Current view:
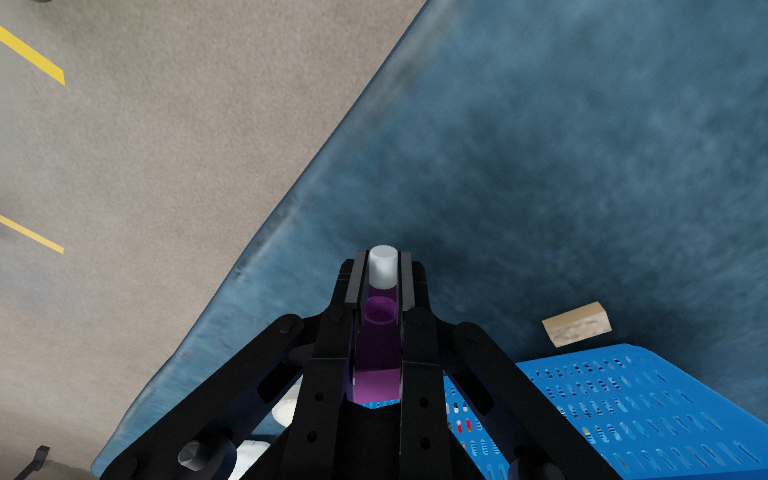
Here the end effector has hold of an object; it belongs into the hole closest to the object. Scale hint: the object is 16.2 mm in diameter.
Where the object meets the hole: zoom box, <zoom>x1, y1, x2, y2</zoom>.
<zoom>310, 210, 450, 350</zoom>
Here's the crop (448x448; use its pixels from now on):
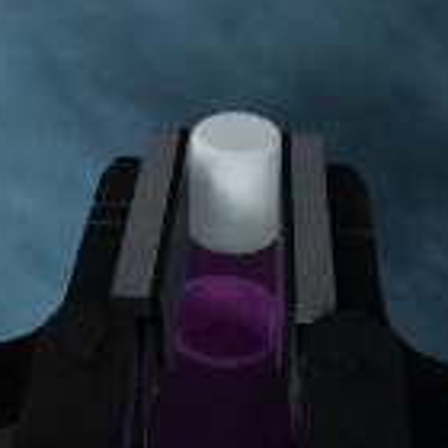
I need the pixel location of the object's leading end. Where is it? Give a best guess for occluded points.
[233, 224]
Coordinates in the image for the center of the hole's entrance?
[224, 317]
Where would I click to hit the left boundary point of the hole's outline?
[172, 313]
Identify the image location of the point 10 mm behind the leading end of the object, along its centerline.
[235, 176]
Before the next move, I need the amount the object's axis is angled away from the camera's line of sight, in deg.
52
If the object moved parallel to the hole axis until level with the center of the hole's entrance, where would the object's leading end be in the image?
[225, 327]
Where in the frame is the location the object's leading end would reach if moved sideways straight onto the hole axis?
[232, 215]
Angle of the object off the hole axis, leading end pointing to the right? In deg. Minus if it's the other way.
+2
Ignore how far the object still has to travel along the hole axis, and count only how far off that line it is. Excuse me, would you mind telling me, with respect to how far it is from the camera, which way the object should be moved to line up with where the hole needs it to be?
Farther from the camera
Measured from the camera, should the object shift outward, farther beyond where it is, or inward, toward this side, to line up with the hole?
Outward
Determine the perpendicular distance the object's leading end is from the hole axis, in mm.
2.5
